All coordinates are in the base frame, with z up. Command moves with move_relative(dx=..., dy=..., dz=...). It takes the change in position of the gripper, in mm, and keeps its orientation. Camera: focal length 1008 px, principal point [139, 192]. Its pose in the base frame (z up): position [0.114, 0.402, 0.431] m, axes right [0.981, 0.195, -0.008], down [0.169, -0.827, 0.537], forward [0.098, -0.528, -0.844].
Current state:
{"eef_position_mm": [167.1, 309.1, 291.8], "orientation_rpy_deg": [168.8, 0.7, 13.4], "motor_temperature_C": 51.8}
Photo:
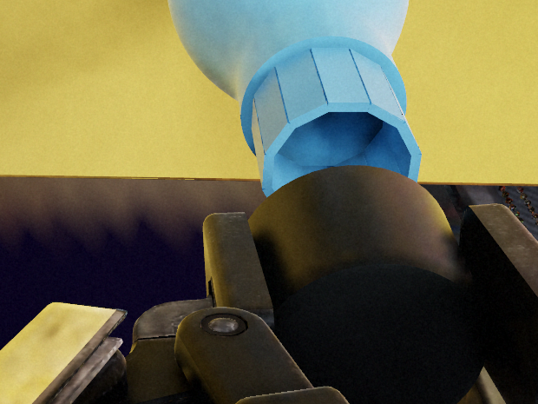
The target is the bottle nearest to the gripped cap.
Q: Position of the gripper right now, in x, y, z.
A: [167.1, 309.1, 291.8]
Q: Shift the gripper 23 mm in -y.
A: move_relative(dx=0.0, dy=-23.0, dz=0.0)
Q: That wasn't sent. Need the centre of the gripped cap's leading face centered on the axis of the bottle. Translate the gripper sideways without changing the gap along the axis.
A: move_relative(dx=4.5, dy=0.5, dz=0.0)
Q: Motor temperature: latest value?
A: 51.8 C
